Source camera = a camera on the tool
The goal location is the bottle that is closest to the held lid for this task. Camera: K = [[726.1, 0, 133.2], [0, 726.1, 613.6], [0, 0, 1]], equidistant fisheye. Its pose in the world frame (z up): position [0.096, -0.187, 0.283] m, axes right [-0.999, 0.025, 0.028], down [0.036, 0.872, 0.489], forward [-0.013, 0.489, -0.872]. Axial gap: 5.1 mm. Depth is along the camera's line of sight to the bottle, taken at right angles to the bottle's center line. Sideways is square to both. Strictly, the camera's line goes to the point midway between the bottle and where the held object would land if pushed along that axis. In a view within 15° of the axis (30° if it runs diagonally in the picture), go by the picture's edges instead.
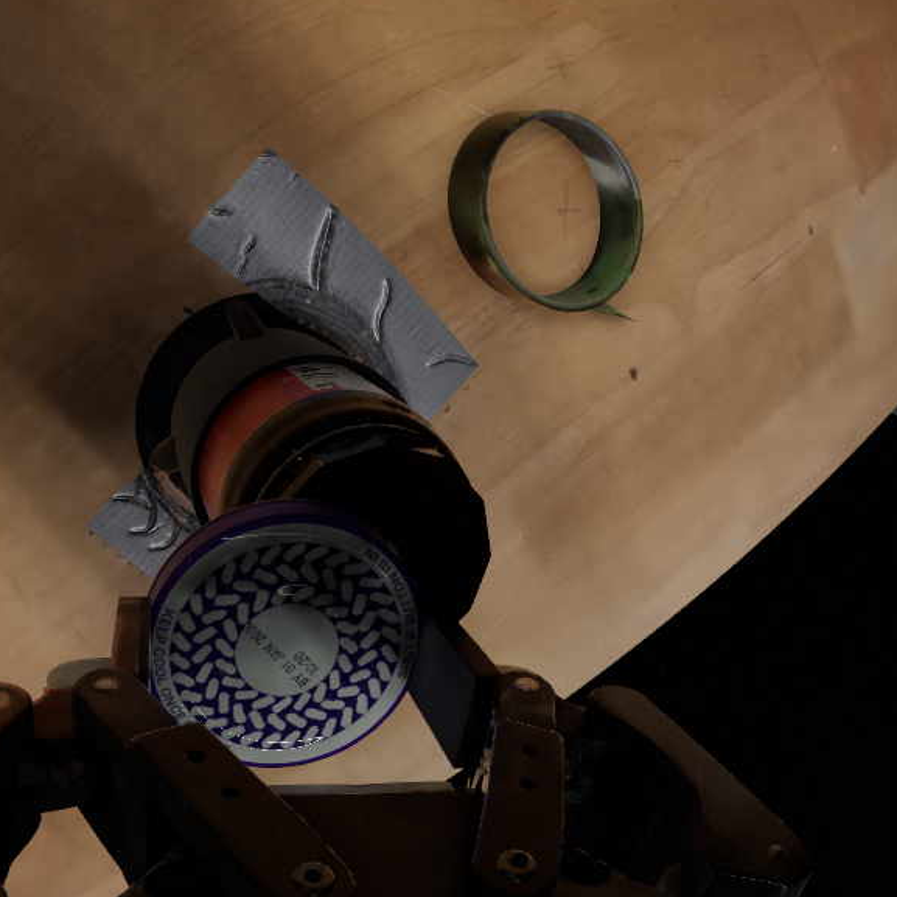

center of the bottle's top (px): (380, 565)
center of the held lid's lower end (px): (281, 634)
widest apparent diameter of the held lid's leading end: 279 px
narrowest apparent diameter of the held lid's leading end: 245 px
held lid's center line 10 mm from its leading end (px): (288, 654)
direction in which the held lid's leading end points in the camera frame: [0.02, -0.43, 0.90]
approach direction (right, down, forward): [-0.03, -0.49, 0.87]
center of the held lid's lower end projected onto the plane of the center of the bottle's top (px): (277, 623)

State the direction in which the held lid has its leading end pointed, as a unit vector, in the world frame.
[-0.04, 0.06, -1.00]

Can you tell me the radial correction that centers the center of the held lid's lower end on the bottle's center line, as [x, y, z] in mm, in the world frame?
[-24.8, -14.9, 0.0]

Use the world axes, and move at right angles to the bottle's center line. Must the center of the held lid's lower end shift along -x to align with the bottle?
yes

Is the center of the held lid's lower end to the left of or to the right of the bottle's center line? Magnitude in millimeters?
28.9 mm left

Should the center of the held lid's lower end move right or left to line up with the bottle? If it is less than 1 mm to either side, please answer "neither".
right

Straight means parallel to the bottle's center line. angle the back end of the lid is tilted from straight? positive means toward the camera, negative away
+4°

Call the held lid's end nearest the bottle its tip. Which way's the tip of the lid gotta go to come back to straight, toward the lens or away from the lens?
Toward
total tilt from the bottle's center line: 4 degrees
